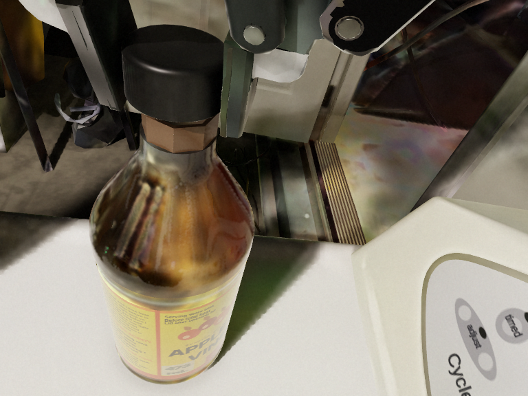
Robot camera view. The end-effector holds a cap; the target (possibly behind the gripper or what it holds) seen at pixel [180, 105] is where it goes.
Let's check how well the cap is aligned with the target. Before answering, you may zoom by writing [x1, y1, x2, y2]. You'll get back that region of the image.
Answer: [110, 10, 250, 150]
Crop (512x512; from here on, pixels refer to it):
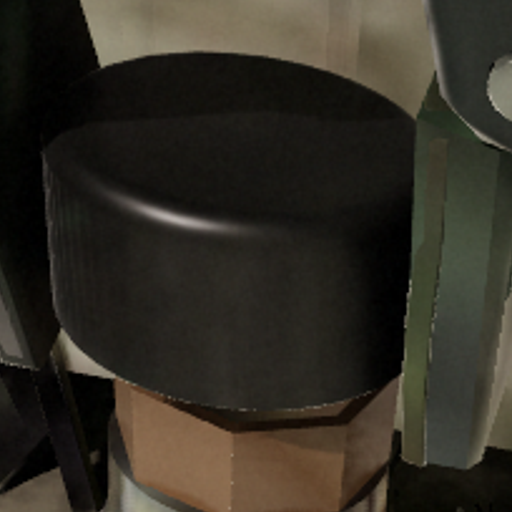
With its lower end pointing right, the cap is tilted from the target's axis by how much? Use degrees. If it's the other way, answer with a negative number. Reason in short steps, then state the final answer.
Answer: Lower end at (247, 306)
10 mm back along its center line: (248, 195)
If it were straight, that would be at (250, 196)
The difference has a component of 1.7 px left
At about 12.91 px/mm, that's 1.7 / 12.91 = 0.1 mm
Its top leans asin(0.1 / 10) = 1° that way, so its lower end points right
Answer: 1
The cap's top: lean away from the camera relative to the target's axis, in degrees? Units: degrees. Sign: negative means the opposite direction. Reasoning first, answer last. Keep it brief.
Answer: If it were straight, the cap would be seen about 58° from end-on
It's seen about 59° from end-on
Its top leans 59 - 58 = 1° away from the camera, so its lower end points toward the camera
Answer: 1
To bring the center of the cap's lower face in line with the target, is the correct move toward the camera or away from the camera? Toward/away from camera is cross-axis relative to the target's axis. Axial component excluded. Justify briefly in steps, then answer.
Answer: Lower end at (247, 306), target at (257, 347)
Gap along the axis ≈ 5.6 mm
Pushed straight on, it lands at (245, 361)
Its miss has a component of 15.4 px toward the camera
Scale that way ≈ 6.51 px/mm
Offset = 15.4 / 6.51 = 2.4 mm
Answer: Away
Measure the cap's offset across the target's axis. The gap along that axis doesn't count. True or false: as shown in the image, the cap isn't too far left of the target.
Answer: False
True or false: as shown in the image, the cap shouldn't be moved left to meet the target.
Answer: True
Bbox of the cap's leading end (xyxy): [54, 215, 428, 413]
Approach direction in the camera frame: [-0.19, 0.67, 0.71]
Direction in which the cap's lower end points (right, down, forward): [-0.18, 0.69, 0.70]
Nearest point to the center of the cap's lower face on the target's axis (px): (259, 292)
